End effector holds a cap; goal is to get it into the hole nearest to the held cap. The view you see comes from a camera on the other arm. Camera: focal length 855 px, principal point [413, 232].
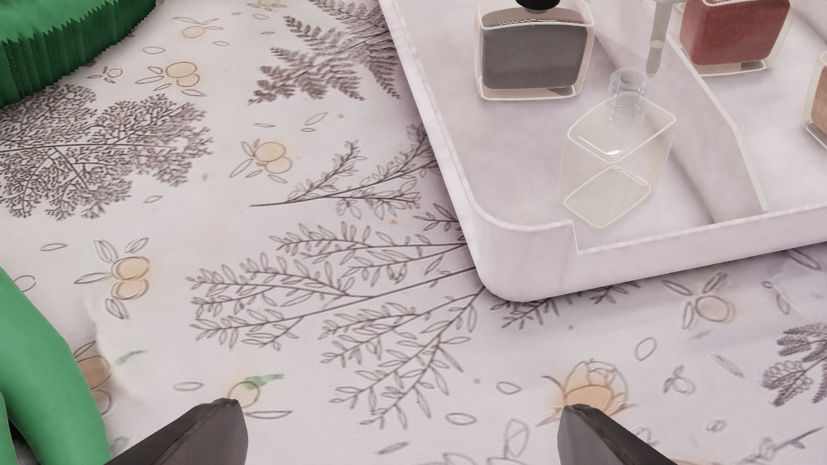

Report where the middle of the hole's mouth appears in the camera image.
[631, 78]
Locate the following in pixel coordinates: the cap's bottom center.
[651, 75]
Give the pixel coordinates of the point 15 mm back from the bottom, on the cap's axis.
[660, 27]
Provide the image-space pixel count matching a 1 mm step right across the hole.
3.8
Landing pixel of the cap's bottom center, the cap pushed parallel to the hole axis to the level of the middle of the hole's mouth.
[649, 83]
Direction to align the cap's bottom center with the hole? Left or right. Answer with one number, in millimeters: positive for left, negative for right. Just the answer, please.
4.8
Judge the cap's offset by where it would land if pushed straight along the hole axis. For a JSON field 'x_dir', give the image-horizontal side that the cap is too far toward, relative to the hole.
right
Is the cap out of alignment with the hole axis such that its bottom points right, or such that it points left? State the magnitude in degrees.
Right, 2°
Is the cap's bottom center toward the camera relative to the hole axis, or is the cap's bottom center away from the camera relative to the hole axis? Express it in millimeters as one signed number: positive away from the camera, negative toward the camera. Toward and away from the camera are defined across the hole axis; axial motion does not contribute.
-1.2
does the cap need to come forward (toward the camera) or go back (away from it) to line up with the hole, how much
back, 1.2 mm
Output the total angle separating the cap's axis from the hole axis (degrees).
2°
